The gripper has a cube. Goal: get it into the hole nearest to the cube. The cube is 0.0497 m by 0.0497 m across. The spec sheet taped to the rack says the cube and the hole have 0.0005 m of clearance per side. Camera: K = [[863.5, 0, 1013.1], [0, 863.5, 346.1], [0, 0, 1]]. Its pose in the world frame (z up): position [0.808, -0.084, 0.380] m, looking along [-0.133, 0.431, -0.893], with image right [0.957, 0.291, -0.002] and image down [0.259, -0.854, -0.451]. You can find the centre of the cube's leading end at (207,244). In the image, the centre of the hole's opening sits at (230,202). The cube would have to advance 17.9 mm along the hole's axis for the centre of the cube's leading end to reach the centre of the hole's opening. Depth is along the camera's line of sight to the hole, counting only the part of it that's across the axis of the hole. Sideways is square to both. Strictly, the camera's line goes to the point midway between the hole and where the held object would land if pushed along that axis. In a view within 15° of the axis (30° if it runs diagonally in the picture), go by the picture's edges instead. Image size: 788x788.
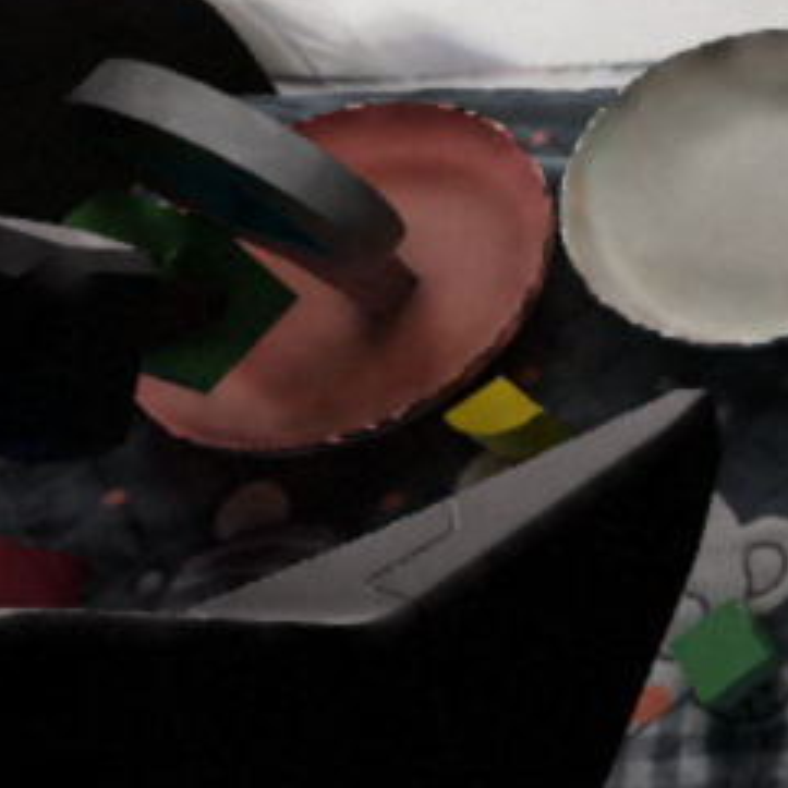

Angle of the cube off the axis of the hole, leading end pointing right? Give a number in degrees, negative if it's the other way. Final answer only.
5
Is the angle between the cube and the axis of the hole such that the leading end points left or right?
Right
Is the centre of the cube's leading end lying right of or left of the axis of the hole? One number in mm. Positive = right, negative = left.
3
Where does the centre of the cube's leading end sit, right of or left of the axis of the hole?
Right
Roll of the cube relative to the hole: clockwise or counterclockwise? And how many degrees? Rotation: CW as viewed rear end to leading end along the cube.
0 deg
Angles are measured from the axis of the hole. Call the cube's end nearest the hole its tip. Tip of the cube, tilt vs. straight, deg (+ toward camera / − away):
-3°
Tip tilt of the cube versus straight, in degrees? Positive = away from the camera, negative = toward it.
+3°
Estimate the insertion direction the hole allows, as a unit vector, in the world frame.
[0.00, 1.00, 0.00]
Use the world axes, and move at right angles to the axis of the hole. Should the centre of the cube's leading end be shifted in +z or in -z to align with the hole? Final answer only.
+z
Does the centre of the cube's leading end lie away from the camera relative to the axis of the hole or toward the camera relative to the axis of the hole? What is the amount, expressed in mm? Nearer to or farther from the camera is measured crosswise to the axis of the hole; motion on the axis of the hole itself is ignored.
Hard to tell from this view: probably between 9 mm toward and 13 mm away. I'd look again from closer, or from another side.
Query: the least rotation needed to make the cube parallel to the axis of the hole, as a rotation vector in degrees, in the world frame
[6, 0, 1]
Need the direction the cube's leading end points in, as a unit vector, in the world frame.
[0.01, 0.99, -0.11]
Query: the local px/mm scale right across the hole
3.3
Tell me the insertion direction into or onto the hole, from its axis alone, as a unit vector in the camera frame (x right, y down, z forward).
[0.29, -0.85, 0.43]
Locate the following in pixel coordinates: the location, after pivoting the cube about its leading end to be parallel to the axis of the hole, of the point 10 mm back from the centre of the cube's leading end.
(190,265)
